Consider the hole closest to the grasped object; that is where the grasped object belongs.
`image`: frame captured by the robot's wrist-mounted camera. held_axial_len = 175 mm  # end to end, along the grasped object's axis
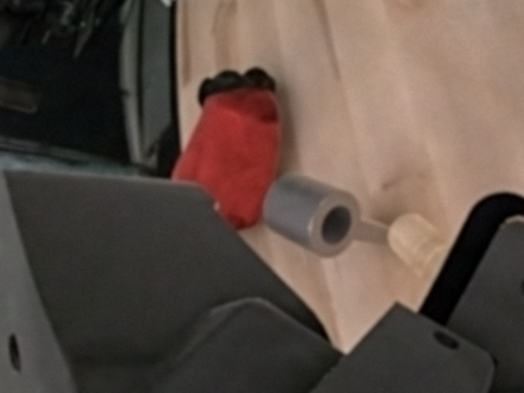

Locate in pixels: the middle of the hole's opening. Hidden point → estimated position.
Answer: (336, 225)
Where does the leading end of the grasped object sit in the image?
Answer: (402, 228)
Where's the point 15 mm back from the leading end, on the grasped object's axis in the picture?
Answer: (424, 248)
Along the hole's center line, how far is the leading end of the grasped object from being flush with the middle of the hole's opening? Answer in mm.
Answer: 30.4 mm
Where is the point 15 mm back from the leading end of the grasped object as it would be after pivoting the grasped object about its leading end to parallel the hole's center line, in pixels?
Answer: (433, 241)
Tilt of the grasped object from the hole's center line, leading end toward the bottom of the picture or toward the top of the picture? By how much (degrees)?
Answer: 14.6° up
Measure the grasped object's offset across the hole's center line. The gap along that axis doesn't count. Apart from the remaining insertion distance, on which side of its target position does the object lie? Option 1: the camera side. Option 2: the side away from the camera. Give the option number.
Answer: 2
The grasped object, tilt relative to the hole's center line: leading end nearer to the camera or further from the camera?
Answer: further
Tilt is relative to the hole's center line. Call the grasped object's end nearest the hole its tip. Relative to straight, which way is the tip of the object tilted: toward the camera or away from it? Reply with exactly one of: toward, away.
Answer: away
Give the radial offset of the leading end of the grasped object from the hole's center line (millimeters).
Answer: 9.3
